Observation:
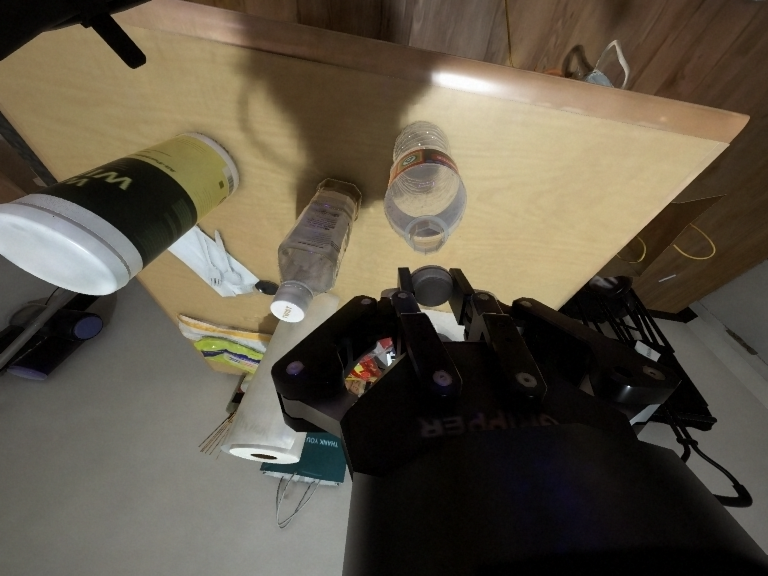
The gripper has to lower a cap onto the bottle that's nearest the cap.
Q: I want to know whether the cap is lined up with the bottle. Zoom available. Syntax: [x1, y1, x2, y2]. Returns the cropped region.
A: [380, 210, 480, 310]
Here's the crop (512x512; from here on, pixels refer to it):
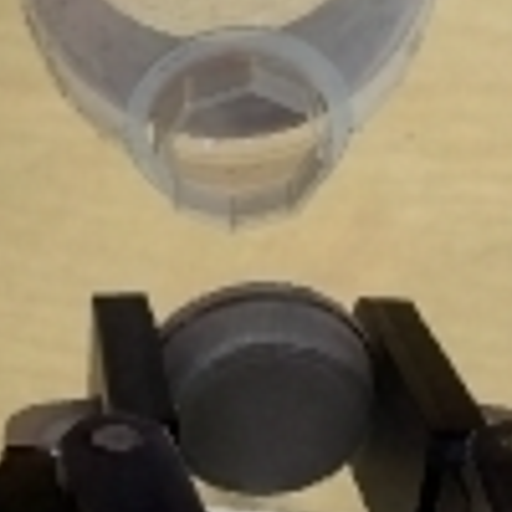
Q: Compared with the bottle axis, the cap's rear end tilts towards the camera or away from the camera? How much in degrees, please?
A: Towards, 8.7°
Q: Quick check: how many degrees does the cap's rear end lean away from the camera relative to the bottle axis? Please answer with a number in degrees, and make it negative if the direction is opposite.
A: -8.7
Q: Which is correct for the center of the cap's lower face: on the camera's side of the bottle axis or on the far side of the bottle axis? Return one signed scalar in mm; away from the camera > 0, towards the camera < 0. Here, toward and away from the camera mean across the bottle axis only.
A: 15.7
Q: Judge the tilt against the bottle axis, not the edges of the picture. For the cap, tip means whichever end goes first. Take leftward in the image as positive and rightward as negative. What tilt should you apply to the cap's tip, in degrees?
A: -5.7°
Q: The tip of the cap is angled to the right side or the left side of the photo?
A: It is angled to the left side.
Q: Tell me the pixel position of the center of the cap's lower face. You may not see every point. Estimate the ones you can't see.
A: (252,372)
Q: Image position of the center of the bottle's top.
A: (243,162)
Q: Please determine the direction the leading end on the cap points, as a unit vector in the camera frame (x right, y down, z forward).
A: [0.02, -0.58, 0.81]
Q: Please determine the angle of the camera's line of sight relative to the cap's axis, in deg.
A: 35.7°
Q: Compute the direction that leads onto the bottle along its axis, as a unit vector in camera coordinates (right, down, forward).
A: [0.09, -0.71, 0.70]
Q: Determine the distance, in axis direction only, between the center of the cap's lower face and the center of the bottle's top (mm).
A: 24.3 mm
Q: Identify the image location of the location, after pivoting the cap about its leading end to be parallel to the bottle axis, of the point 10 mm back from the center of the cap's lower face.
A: (256,427)
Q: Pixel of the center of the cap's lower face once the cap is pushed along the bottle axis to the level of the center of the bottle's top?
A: (245,254)
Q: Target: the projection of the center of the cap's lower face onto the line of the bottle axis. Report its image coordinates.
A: (250,278)
